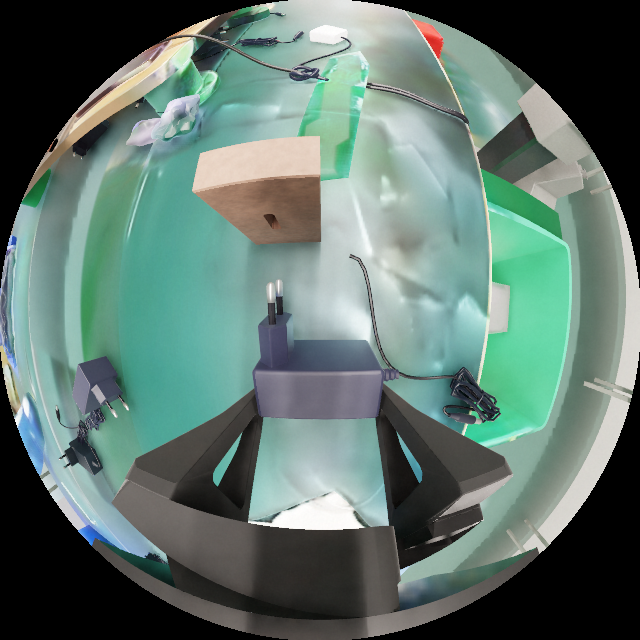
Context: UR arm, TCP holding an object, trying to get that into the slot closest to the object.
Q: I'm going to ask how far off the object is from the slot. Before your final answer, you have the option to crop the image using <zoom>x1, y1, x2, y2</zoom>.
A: <zoom>130, 130, 430, 430</zoom>
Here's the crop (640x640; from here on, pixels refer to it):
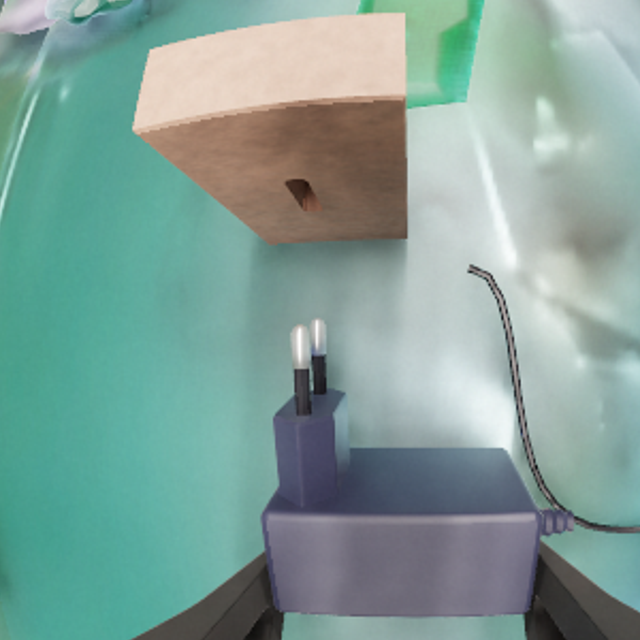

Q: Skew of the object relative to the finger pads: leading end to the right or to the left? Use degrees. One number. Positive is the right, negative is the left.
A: 0

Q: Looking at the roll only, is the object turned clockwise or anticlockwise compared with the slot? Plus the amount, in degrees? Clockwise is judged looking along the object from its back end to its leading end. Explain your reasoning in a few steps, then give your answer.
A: Across its leading end, its midline runs from (301, 321) to (317, 320)
Matched to the slot, that would run from (301, 321) to (317, 320)
So it's rolled about 0°
Answer: 0°

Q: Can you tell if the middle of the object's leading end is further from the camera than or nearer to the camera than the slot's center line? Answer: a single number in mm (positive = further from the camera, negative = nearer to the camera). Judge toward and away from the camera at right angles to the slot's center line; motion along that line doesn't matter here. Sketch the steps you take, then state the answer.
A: Leading end at (309, 321), slot at (305, 197)
Gap along the axis ≈ 31.4 mm
Pushed straight in, it lands at (311, 190)
Its miss has a component of 6.6 px nearer to the camera
Scale that way ≈ 1.44 px/mm
Offset = 6.6 / 1.44 = 4.6 mm
Answer: -4.6

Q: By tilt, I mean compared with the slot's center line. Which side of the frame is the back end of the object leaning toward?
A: Right

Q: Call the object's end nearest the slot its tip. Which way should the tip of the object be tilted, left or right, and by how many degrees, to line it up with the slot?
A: Right, 2 degrees

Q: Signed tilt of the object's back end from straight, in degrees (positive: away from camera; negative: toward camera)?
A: +10°

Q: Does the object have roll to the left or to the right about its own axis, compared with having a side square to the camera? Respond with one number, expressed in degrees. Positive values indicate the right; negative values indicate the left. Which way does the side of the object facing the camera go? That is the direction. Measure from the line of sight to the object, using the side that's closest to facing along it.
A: -12

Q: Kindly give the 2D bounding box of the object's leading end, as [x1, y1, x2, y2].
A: [292, 317, 324, 325]

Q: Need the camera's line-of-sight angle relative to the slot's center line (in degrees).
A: 70

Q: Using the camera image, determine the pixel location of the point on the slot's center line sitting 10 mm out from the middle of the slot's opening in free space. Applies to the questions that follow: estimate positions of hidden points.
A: (304, 235)

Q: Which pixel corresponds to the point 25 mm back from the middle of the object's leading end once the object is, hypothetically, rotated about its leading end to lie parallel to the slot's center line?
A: (311, 431)
